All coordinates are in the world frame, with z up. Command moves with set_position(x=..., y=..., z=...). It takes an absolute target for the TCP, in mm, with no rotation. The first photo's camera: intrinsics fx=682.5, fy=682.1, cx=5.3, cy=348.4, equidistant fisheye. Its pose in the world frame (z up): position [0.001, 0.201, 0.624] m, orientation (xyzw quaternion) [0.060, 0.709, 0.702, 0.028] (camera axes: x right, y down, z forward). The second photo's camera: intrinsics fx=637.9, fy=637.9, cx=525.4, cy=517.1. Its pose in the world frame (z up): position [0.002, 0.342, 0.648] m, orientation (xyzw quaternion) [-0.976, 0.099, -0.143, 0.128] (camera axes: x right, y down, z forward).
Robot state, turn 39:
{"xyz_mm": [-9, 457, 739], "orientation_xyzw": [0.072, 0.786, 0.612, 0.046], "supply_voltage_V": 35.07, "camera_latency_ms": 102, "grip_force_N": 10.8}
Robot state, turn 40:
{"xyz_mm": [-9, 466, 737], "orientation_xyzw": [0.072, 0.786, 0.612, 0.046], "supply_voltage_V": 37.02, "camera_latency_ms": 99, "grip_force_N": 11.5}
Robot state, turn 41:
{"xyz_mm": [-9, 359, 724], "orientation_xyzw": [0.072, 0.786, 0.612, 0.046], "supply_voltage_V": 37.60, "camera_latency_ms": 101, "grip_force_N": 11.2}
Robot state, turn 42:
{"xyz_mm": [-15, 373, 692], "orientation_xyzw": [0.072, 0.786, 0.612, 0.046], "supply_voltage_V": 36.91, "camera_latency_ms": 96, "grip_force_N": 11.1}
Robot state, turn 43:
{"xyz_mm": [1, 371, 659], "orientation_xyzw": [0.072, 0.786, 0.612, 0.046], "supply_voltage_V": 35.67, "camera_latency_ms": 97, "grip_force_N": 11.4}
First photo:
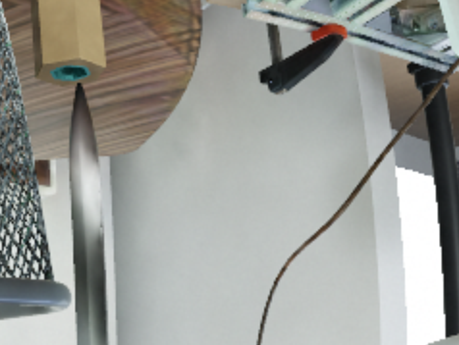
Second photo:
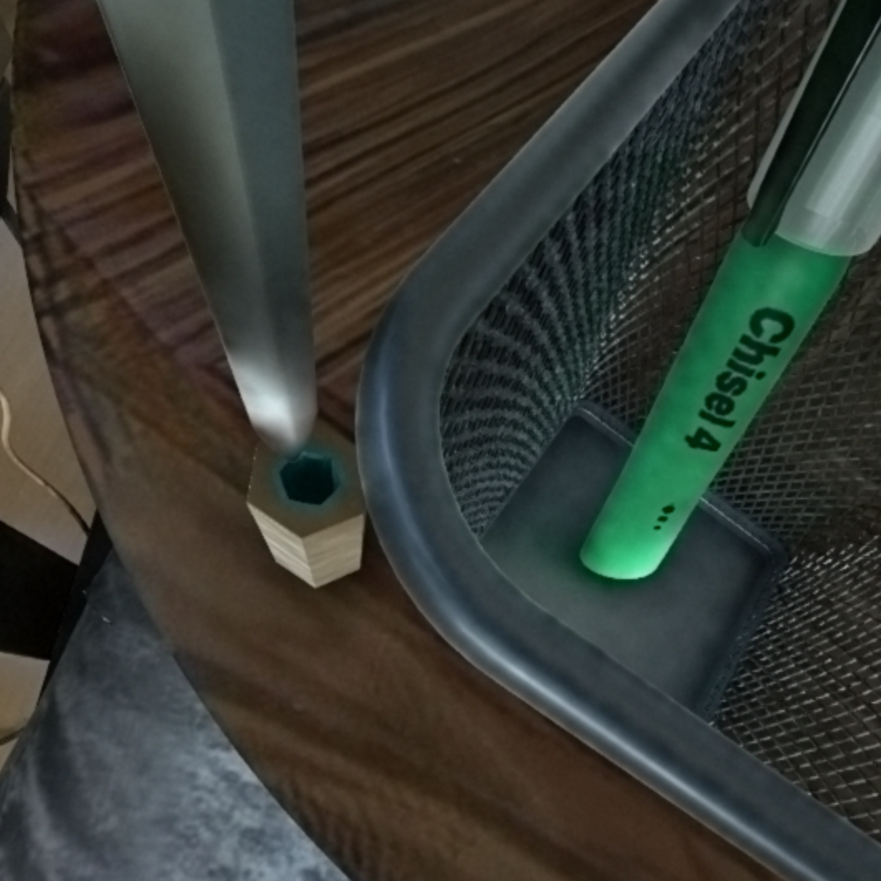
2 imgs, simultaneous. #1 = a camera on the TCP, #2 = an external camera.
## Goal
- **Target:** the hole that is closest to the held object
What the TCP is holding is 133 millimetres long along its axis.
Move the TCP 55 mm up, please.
set_position(x=1, y=371, z=714)

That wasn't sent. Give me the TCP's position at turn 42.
[-15, 373, 692]
